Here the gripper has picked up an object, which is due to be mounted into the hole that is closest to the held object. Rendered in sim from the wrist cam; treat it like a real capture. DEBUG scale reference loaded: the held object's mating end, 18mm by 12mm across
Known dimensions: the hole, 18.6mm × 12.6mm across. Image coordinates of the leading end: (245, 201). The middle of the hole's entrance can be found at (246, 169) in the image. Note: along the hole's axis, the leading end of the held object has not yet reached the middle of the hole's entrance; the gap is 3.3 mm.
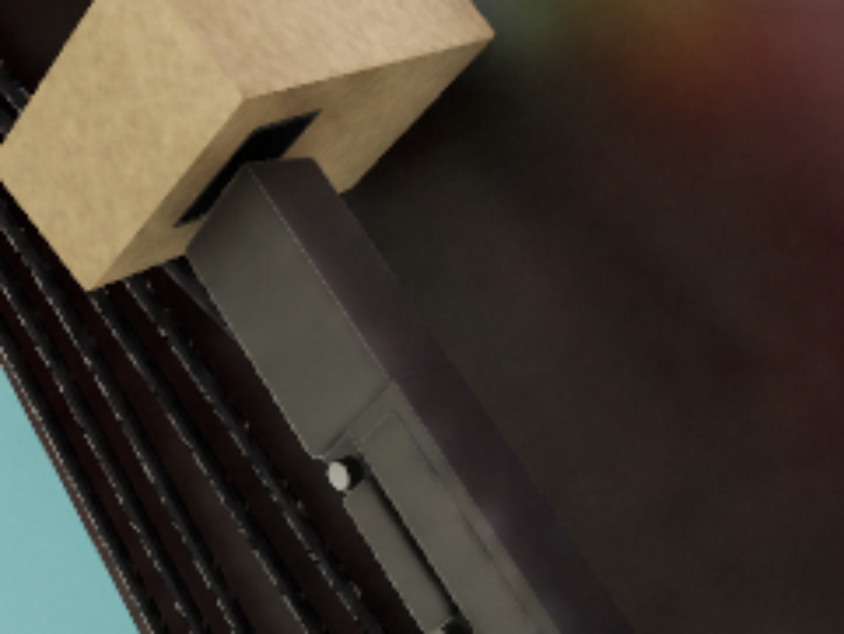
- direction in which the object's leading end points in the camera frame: [-0.55, -0.80, 0.25]
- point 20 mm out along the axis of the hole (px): (342, 292)
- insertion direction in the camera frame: [-0.62, -0.79, 0.06]
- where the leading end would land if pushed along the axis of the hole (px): (230, 181)
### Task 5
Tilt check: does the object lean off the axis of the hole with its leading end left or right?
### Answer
right
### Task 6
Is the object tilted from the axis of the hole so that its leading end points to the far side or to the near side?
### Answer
far side
